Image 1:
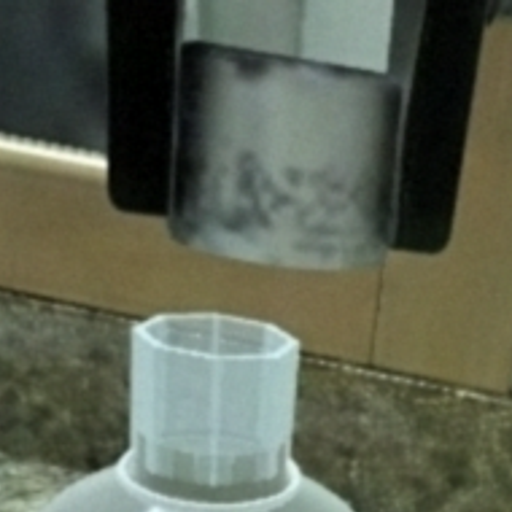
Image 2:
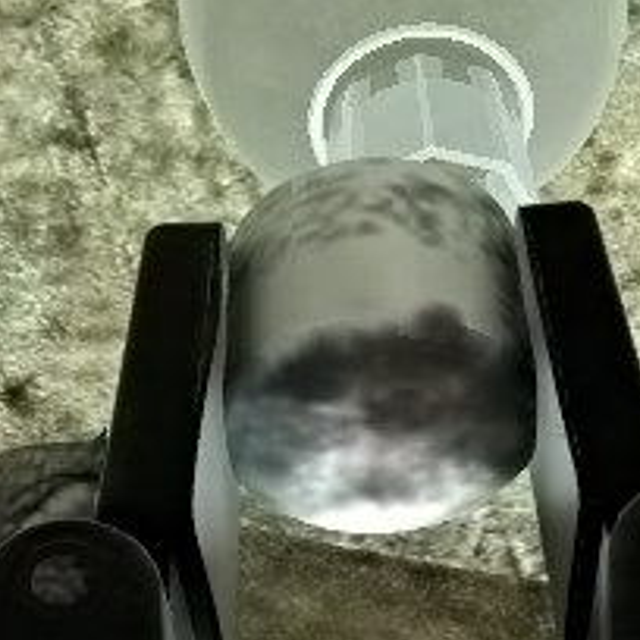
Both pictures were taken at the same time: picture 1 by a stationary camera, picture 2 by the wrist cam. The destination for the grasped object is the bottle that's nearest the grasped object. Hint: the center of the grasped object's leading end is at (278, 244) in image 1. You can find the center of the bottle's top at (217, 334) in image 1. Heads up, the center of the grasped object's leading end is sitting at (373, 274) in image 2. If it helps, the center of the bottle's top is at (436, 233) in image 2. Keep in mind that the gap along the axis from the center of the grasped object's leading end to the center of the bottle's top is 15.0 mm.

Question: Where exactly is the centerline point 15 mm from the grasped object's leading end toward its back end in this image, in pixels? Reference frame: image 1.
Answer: (288, 121)
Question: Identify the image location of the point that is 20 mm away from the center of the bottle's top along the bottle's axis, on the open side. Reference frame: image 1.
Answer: (225, 188)
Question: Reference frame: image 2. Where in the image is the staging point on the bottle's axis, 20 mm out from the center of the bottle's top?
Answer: (451, 359)
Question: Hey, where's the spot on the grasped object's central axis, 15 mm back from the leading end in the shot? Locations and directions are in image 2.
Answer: (379, 385)
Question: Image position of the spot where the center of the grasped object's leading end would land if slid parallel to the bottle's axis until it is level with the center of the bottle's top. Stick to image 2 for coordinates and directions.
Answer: (368, 183)
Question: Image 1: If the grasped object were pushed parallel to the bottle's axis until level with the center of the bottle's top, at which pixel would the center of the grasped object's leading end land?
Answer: (269, 354)
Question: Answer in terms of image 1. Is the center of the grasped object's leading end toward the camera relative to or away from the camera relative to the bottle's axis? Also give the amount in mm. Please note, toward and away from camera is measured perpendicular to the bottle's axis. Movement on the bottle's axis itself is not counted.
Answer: 7 mm toward
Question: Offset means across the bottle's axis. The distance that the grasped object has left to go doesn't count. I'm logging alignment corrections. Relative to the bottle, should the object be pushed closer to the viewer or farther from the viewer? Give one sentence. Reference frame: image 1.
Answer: It should be pushed farther from the viewer.
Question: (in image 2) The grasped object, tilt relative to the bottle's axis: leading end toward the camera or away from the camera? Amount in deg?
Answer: 1.3° toward
